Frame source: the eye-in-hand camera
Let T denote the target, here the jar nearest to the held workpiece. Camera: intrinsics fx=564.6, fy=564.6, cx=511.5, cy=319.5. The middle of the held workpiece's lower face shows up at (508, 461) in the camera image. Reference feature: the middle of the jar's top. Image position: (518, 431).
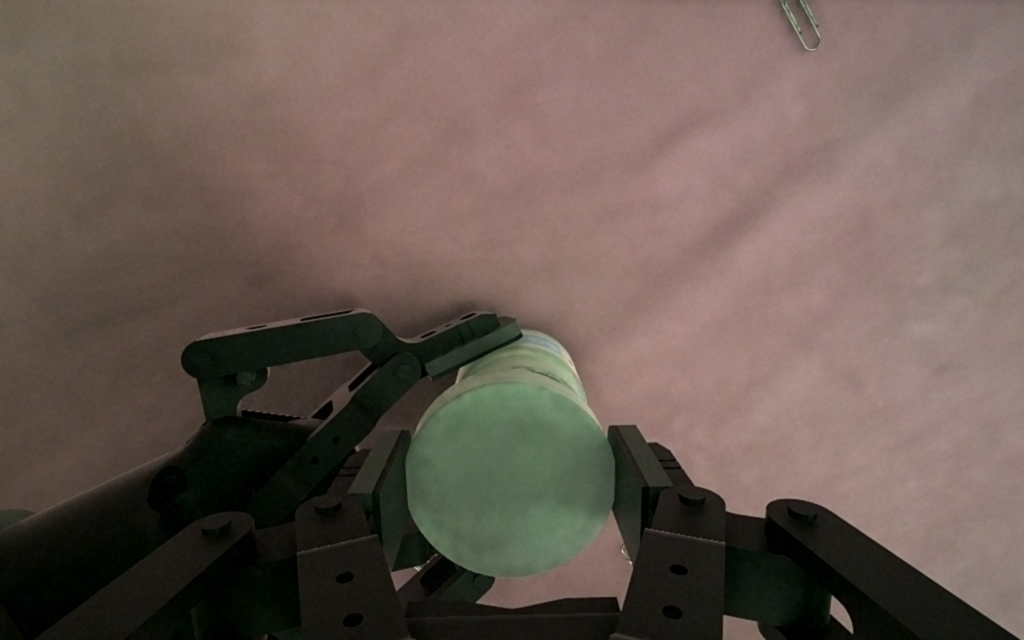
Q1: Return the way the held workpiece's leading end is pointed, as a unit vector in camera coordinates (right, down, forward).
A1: [0.00, -0.21, 0.98]
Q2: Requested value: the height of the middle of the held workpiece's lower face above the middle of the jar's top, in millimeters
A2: 29
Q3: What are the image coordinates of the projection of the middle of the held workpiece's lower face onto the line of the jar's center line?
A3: (520, 475)
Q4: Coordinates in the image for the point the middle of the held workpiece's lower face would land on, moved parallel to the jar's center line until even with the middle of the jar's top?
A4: (508, 420)
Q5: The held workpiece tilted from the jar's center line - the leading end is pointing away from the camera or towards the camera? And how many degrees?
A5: 1 degree away
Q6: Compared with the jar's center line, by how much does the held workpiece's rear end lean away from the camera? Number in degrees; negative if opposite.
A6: -1
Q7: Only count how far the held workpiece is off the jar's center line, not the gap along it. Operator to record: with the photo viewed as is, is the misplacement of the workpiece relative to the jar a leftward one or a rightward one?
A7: Leftward
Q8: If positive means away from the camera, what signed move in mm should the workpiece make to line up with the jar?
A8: +4 mm
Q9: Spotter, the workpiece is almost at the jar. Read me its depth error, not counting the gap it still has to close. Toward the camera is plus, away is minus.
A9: +4 mm
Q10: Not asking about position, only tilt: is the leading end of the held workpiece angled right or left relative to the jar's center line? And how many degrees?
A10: 0 degrees
